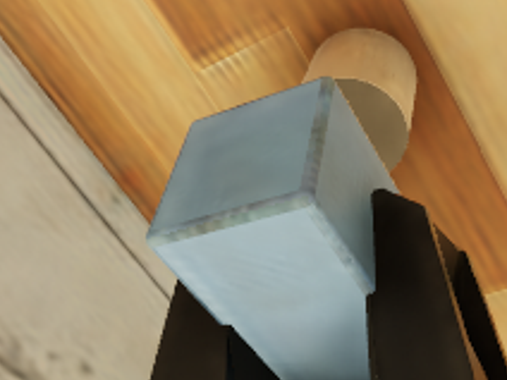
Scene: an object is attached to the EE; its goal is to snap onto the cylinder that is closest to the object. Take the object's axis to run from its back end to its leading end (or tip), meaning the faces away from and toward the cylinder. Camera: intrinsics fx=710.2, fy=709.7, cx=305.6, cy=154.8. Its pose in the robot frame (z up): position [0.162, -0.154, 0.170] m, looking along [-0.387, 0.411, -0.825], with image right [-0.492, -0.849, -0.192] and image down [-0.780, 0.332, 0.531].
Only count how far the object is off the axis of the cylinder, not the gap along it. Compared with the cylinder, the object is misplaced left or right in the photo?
Right
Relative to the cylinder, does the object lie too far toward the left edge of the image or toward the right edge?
It lies too far toward the right edge.
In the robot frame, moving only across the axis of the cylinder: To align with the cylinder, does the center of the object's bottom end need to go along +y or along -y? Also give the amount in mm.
3.4 mm +y
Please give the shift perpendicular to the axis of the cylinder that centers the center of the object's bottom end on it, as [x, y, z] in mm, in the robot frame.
[-0.4, 3.4, 0.0]
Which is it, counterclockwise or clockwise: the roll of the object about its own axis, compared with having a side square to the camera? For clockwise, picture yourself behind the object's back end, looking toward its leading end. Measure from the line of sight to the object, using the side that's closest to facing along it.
Counterclockwise
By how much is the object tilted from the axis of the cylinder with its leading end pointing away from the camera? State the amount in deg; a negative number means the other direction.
-8.3
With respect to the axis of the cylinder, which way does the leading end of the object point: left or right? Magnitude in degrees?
4.6° left
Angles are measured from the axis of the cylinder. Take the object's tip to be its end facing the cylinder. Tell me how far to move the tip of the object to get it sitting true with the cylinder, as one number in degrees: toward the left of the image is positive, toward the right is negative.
-4.6°
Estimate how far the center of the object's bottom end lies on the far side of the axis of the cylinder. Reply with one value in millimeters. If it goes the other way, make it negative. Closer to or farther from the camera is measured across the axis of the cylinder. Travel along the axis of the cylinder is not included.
-2.5
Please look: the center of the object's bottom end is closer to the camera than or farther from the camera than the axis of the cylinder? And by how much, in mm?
2.5 mm closer
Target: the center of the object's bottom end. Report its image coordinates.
[336, 213]
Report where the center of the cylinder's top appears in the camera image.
[347, 133]
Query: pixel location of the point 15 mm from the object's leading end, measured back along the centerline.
[326, 275]
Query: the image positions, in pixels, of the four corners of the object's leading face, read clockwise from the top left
[189, 118], [331, 68], [461, 295], [339, 318]
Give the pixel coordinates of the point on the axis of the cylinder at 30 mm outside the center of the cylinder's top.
[324, 210]
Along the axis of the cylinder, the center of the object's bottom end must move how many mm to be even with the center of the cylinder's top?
33.3 mm
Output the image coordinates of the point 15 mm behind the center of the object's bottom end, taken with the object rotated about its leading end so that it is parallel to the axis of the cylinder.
[322, 265]
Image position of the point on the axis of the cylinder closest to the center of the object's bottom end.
[321, 220]
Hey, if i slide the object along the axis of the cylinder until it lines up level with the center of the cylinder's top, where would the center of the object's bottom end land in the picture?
[359, 126]
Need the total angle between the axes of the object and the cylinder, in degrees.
9.5
